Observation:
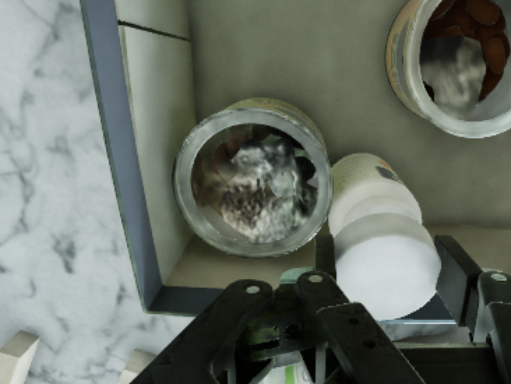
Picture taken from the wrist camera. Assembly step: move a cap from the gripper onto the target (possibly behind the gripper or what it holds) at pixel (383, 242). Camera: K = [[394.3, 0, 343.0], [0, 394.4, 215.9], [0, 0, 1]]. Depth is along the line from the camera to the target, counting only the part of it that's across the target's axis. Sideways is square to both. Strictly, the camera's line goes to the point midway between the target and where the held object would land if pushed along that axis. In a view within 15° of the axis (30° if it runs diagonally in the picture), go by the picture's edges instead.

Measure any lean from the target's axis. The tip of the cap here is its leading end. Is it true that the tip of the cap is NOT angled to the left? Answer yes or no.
yes
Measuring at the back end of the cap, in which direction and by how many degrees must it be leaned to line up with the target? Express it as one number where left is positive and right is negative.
-5.9°
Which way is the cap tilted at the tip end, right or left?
Right
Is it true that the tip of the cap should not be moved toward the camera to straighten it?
Yes
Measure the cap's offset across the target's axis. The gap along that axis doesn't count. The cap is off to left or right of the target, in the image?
Left
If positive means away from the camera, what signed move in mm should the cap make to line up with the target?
+6.8 mm
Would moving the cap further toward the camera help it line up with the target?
No
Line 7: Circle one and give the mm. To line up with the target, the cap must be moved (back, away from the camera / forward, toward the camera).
Back, away from the camera, 6.8 mm
